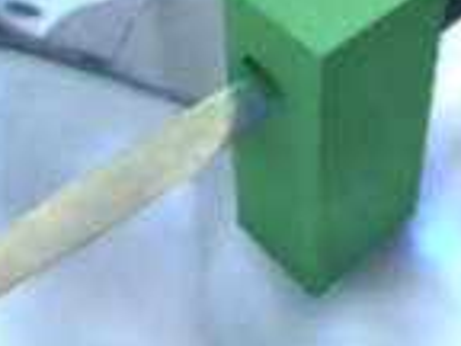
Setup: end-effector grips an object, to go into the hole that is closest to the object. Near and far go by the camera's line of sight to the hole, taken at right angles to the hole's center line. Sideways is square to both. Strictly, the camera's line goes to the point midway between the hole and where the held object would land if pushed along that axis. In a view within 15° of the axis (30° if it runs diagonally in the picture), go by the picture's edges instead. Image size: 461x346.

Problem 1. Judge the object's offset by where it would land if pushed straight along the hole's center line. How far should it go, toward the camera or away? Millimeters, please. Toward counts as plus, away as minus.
+2.6 mm
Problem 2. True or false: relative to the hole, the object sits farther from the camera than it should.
True
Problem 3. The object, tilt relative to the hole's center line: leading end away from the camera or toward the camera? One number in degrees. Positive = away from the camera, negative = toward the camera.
-0.3
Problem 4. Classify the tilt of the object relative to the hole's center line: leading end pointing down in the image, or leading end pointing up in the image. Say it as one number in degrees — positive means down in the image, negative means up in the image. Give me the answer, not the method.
0.3
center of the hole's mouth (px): x=264, y=77
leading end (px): x=255, y=96
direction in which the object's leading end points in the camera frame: [0.71, -0.44, 0.55]
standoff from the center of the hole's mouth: 2.7 mm
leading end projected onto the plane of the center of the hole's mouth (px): x=265, y=89
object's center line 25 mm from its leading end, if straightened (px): x=154, y=164
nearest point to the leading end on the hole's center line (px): x=254, y=84
